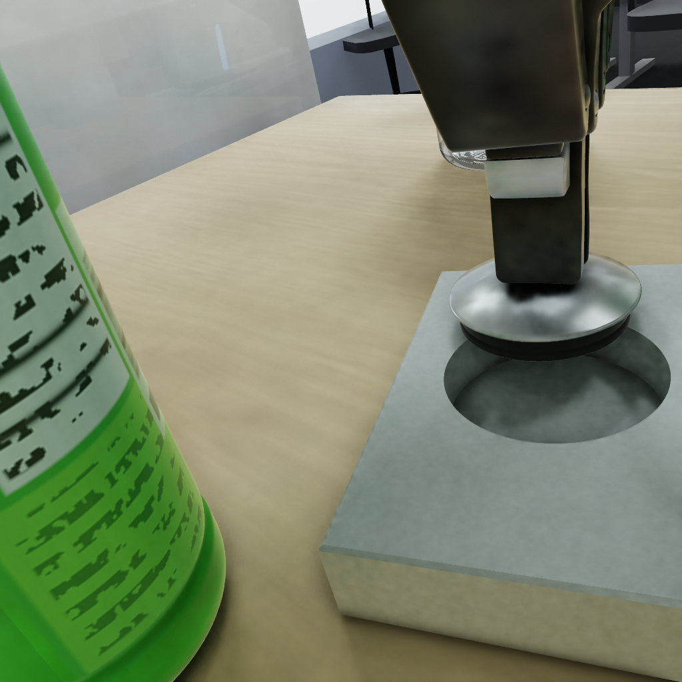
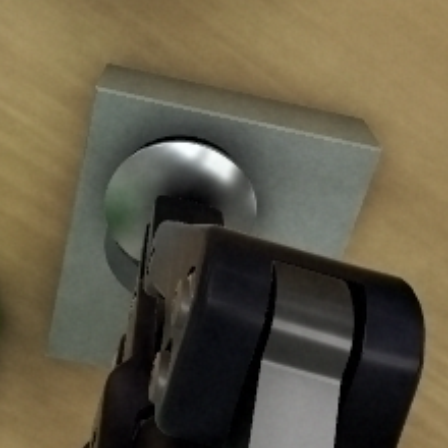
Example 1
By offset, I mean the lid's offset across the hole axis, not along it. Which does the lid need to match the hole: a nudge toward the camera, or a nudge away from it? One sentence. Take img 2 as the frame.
It needs a nudge away from the camera.
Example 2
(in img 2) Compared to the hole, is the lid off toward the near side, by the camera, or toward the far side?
Toward the near side, 24 mm.
